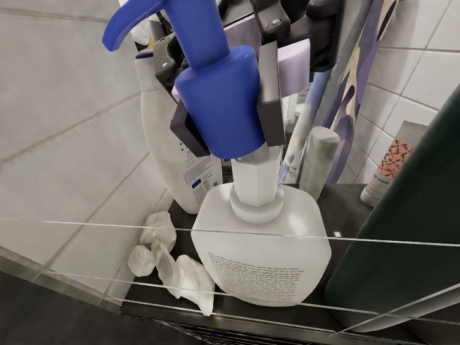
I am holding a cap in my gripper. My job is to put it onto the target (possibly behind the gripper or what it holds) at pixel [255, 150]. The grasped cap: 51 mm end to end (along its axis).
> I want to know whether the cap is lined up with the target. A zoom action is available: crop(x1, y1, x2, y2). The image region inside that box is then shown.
crop(90, 0, 340, 250)
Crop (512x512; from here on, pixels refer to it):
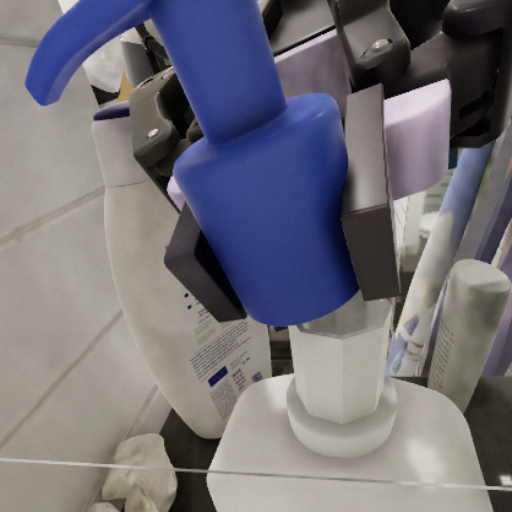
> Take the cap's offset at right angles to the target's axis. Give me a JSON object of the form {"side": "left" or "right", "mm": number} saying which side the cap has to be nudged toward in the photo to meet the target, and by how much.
{"side": "right", "mm": 8}
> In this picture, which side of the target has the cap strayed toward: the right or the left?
It has strayed toward the left.
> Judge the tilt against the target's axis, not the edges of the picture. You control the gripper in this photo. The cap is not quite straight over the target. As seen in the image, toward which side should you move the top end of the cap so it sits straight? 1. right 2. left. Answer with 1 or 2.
1
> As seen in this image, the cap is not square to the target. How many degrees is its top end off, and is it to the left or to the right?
12 degrees, to the left
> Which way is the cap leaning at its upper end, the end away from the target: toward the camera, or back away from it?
Toward the camera
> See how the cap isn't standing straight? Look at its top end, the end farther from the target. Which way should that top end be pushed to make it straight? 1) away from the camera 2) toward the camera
1
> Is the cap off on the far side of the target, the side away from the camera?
Yes
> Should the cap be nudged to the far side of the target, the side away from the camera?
No
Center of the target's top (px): (338,307)
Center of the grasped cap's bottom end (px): (303,280)
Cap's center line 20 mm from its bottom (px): (272,195)
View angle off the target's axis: 58 degrees
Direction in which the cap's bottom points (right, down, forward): [0.33, 0.65, 0.68]
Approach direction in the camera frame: [0.11, 0.77, 0.63]
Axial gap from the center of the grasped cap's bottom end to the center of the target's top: 7 mm
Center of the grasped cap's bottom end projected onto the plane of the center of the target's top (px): (305,307)
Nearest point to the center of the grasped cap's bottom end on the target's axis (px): (338,280)
